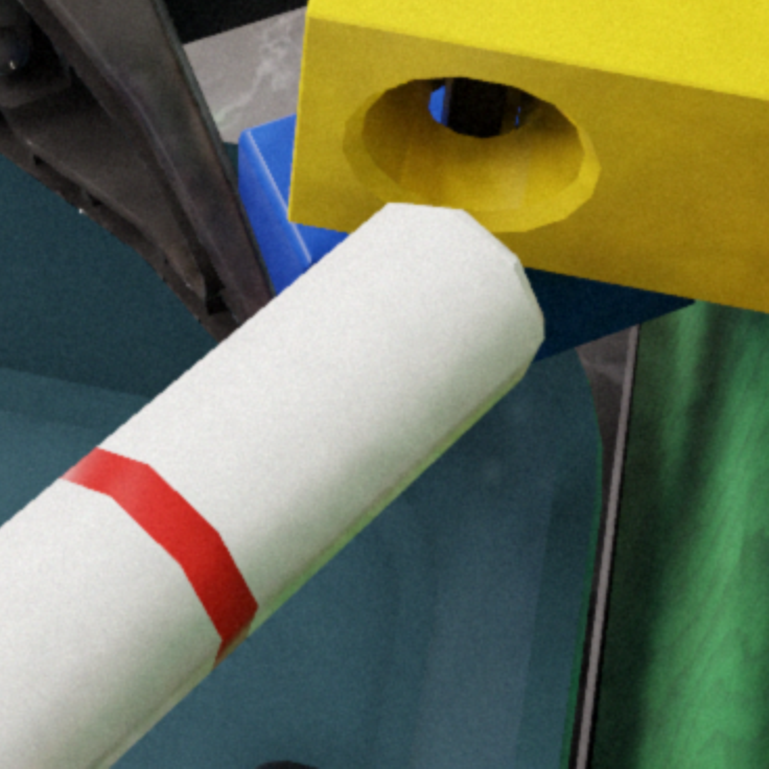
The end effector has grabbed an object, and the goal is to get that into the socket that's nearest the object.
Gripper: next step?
Tilt the object's back end 32 degrees right and 4 degrees to the far side, pivoting on its leading end. Move the object 1.9 mm left and 2.5 mm to the near side. Then guide it straight in.
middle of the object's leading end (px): [470, 278]
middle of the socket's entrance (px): [469, 158]
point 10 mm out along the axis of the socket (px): [453, 249]
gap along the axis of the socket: 11.0 mm
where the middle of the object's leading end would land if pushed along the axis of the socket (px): [488, 178]
